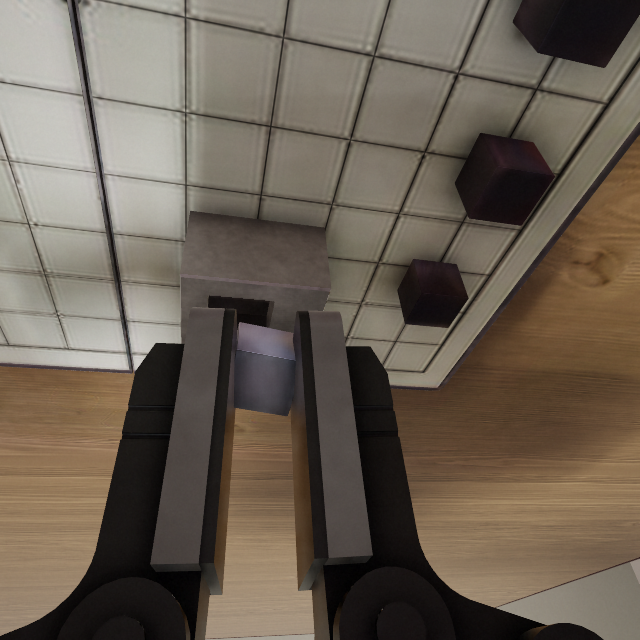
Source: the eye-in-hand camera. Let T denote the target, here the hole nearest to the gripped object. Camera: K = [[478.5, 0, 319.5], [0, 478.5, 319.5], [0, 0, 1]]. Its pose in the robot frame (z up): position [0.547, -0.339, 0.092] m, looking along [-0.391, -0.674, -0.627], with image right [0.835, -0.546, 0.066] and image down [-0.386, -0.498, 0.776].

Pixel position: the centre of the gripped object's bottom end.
[263, 353]

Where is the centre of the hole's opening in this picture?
[238, 319]

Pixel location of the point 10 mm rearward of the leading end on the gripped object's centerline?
[263, 382]

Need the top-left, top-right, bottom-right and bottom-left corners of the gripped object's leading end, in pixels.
[239, 321], [299, 333], [284, 384], [227, 373]

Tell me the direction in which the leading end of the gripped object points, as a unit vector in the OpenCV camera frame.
[-0.11, -0.41, 0.90]

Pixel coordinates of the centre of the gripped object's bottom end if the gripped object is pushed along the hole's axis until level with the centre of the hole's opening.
[263, 323]

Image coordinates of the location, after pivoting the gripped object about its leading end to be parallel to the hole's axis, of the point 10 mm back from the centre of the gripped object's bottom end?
[262, 401]

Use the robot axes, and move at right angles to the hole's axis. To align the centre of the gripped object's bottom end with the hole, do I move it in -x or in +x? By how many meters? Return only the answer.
-x, 0.003 m

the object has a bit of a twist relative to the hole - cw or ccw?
cw

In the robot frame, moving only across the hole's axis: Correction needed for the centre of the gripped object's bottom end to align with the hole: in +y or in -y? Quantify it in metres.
+y, 0.004 m

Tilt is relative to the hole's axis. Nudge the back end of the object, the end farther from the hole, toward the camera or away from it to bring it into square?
Away from it

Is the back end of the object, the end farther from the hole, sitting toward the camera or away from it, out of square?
Toward the camera

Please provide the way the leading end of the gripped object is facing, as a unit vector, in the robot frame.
[-0.29, -0.34, -0.89]

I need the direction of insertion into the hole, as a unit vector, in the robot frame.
[0.00, 0.00, -1.00]

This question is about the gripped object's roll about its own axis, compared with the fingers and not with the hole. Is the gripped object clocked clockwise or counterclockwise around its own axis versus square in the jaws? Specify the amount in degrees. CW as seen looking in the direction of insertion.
Clockwise, 11°

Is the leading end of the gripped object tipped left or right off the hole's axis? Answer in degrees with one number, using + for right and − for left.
0

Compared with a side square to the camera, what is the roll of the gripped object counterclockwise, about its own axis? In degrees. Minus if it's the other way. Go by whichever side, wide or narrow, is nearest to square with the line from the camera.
-14

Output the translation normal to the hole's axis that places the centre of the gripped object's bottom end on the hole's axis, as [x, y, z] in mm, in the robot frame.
[-2.9, 3.9, 0.0]

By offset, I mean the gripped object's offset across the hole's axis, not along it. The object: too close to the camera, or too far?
Too far

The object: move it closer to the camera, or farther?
Closer
